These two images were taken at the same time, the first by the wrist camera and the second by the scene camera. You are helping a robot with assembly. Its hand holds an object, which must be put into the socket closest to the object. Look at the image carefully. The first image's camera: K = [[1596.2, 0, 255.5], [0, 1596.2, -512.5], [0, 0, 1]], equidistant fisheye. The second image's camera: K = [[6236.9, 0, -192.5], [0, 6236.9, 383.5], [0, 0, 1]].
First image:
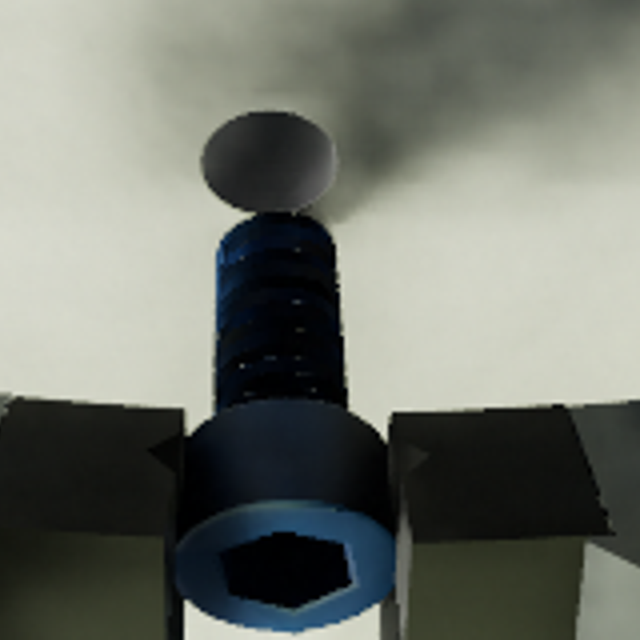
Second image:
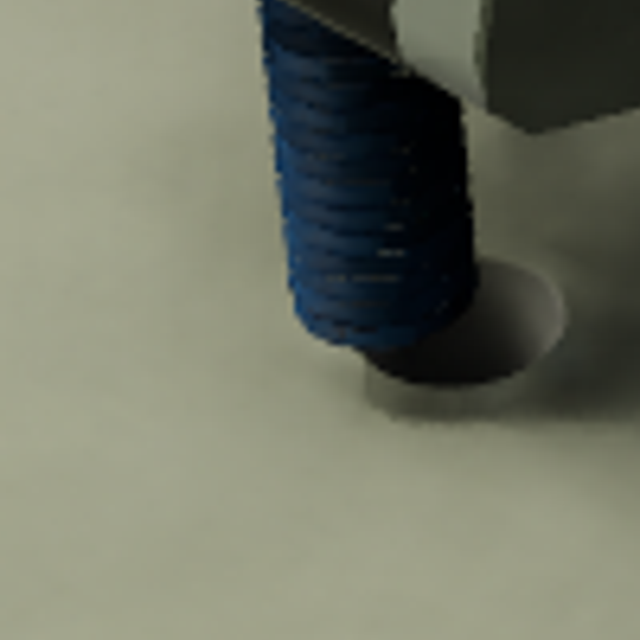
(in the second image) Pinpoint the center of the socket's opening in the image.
(458, 318)
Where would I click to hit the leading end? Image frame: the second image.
(384, 291)
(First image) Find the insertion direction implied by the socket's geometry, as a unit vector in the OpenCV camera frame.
[0.00, -0.23, 0.97]
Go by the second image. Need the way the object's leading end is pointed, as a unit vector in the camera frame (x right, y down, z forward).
[0.14, 0.77, 0.62]
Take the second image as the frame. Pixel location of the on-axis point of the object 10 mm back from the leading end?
(365, 105)
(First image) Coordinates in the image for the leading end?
(275, 251)
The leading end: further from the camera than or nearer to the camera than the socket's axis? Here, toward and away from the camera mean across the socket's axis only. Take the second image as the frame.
Nearer
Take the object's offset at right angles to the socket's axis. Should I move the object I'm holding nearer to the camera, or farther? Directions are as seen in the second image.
I should move it farther.
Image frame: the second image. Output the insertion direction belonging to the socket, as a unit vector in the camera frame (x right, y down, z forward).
[0.14, 0.78, 0.62]
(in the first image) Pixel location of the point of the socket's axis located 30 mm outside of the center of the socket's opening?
(273, 493)
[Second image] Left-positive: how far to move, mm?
-3.0 mm
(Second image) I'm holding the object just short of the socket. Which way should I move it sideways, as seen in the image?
Right.
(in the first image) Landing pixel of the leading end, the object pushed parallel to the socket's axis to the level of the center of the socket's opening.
(275, 212)
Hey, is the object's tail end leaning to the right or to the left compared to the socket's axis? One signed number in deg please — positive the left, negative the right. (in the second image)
-0.4
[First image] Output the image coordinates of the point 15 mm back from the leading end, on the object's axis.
(280, 407)
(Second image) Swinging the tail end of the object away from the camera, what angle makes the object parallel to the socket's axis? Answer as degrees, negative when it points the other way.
0.4
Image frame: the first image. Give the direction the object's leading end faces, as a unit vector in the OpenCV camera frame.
[-0.01, -0.23, 0.97]
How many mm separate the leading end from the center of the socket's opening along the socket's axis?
4.3 mm
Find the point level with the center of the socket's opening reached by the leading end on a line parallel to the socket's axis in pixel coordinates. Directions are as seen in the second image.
(393, 369)
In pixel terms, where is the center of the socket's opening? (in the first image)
(269, 165)
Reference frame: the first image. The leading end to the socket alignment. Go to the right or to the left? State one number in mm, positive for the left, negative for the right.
0.3
